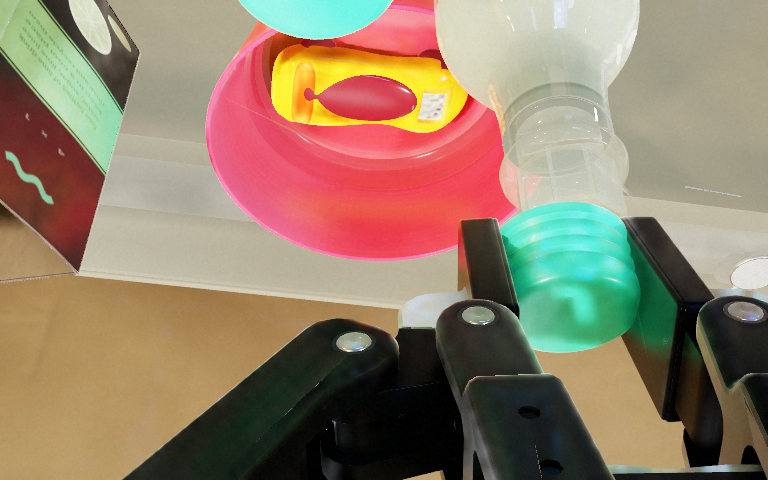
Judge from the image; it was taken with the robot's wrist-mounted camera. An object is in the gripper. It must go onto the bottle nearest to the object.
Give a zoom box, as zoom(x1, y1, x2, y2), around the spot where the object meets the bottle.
zoom(450, 150, 700, 400)
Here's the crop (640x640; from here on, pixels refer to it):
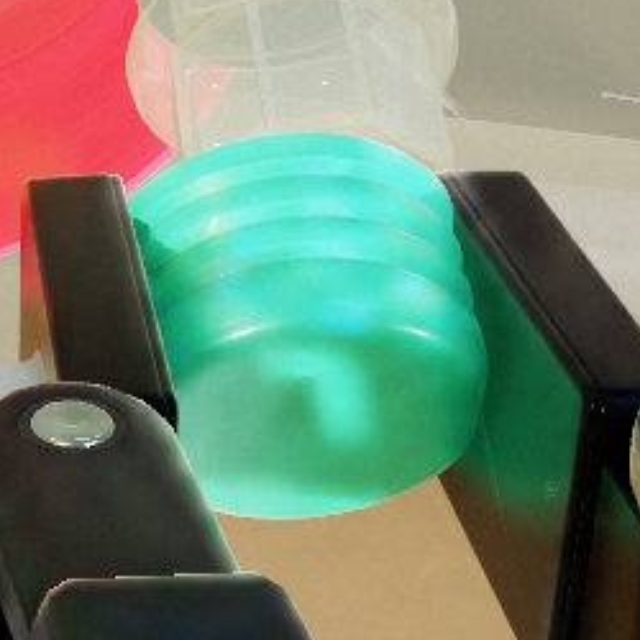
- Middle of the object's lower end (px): (276, 240)
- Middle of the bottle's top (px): (318, 205)
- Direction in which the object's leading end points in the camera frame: [-0.01, -0.78, 0.63]
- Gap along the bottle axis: 2.3 mm
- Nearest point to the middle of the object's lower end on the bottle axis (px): (322, 228)
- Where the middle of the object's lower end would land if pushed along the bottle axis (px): (273, 217)
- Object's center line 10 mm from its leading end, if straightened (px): (294, 347)

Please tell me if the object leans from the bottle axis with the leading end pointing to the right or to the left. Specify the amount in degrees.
0°

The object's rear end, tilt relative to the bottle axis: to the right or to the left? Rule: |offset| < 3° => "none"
none

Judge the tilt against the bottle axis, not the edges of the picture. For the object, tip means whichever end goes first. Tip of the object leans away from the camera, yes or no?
No

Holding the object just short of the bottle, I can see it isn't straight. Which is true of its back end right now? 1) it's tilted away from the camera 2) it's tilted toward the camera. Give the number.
1

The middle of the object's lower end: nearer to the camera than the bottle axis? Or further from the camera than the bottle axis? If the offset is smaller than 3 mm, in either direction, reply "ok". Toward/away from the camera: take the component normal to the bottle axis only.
ok

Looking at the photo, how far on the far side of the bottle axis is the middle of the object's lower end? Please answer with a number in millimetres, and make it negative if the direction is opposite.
+0.5
